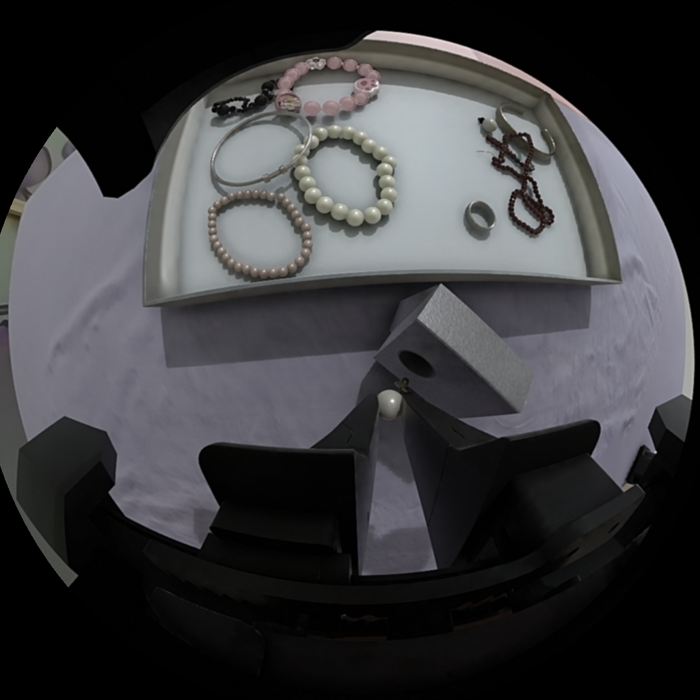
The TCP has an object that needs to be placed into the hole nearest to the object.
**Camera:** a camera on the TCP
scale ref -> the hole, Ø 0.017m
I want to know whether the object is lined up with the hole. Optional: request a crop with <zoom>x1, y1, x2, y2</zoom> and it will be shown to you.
<zoom>350, 320, 450, 420</zoom>
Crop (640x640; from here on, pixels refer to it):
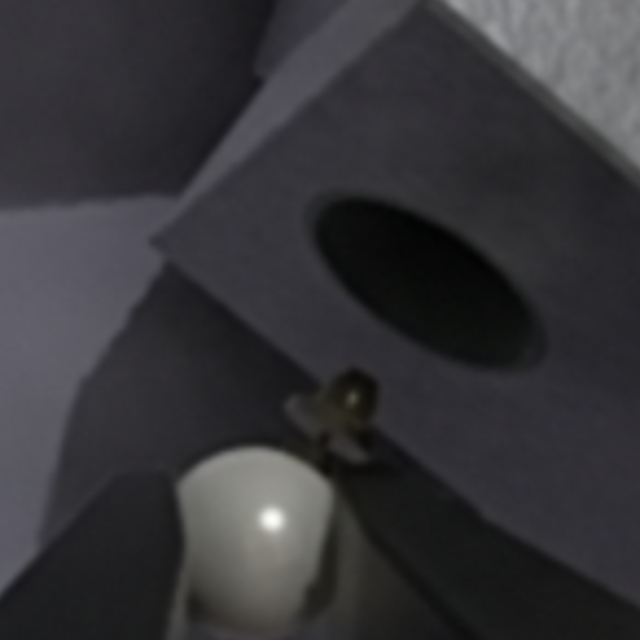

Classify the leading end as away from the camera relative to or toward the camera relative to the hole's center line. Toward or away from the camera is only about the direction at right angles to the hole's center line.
away

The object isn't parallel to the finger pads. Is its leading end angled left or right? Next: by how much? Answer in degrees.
right, 36°

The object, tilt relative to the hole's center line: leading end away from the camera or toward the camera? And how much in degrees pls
toward, 7°

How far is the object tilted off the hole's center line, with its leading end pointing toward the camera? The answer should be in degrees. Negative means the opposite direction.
7

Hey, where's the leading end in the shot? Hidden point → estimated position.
(366, 375)

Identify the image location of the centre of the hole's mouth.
(422, 285)

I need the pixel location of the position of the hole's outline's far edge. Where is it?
(394, 328)

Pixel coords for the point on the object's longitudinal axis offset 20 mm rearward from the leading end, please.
(201, 619)

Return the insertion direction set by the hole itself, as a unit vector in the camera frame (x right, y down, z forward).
[0.59, -0.73, 0.33]

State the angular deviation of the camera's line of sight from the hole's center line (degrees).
65°

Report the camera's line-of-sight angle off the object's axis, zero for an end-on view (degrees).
75°

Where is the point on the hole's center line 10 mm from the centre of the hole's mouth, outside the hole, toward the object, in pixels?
(344, 404)

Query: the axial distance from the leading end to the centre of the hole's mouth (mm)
5.0 mm

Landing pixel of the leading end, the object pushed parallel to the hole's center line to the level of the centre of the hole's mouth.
(403, 319)
